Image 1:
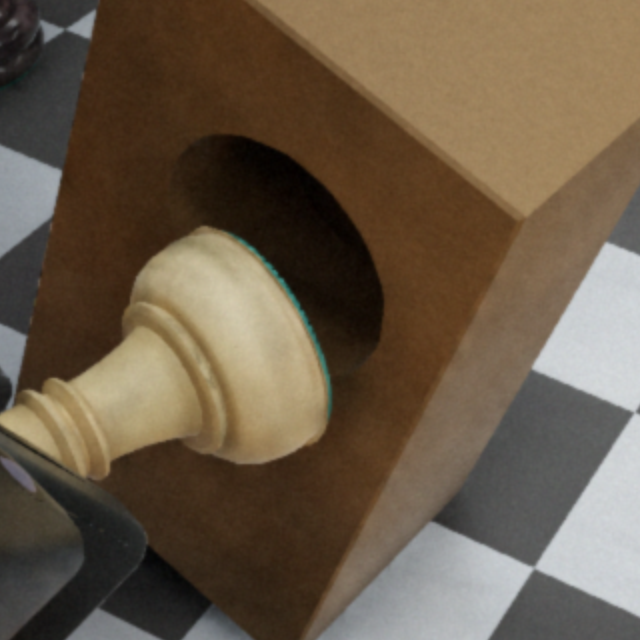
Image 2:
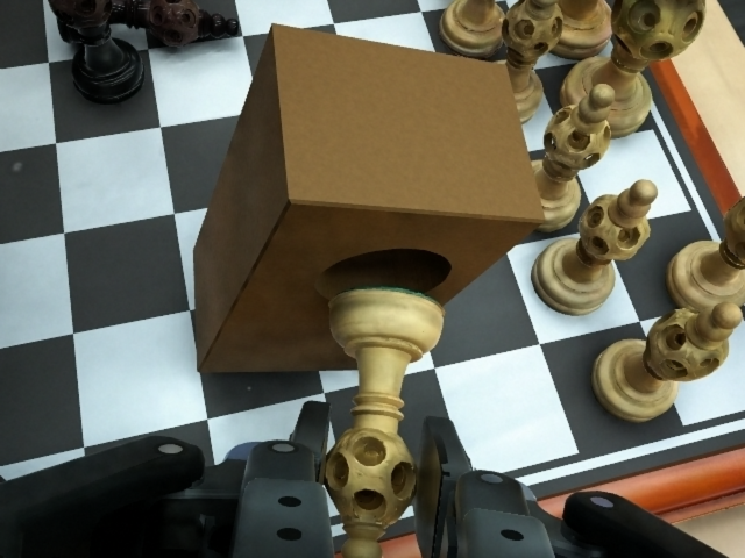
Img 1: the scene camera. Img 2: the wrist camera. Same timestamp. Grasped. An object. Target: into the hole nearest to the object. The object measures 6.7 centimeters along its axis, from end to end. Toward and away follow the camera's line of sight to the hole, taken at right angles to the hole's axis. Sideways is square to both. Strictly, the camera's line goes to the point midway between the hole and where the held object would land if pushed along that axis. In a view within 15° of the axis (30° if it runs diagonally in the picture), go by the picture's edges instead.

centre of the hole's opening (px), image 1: [273, 258]
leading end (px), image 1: [260, 333]
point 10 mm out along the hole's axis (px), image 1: [215, 303]
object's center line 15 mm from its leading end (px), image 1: [153, 393]
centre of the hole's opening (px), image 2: [383, 279]
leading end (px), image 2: [387, 306]
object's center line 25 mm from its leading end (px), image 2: [378, 403]
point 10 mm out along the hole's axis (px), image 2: [389, 317]
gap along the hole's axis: 3.8 mm
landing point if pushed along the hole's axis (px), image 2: [385, 292]
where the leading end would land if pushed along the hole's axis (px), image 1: [281, 316]
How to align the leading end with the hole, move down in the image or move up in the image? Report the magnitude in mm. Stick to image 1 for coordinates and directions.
6.1 mm up
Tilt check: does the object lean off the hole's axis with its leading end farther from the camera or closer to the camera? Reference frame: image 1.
closer
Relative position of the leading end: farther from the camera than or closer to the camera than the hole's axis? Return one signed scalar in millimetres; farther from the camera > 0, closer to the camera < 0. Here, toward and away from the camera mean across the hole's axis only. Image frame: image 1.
6.4
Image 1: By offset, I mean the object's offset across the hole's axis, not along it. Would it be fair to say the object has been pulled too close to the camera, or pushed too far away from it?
pushed
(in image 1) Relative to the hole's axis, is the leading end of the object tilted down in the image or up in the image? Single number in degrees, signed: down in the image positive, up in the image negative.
9.2
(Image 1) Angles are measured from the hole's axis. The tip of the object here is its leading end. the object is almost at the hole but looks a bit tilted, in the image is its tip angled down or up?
its tip is angled down.
